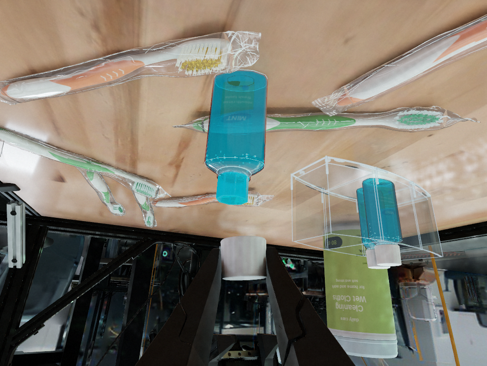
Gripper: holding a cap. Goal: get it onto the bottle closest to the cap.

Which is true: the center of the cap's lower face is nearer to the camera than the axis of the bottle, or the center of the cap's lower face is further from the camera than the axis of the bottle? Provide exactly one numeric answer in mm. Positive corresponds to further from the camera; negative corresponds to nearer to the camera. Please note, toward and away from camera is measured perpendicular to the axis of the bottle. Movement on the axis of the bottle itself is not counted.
-7.5
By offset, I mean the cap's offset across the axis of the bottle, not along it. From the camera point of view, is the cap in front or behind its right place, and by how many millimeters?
In front, 7.5 mm
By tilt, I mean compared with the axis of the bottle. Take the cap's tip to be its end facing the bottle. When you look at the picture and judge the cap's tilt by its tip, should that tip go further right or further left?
The tip should go further right.
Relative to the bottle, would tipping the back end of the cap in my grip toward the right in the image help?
No
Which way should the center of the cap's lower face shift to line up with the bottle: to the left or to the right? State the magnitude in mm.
7.5 mm left
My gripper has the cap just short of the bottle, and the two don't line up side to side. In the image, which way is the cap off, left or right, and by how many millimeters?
Right, 7.5 mm
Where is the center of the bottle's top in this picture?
(231, 200)
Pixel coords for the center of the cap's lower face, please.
(243, 240)
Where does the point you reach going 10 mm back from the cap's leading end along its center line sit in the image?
(243, 260)
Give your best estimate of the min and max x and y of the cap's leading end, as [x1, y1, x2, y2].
[220, 235, 266, 245]
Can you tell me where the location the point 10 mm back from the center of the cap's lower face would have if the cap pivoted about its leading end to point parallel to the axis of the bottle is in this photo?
(242, 260)
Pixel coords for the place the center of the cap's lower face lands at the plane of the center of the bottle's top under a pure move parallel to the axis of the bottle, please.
(245, 196)
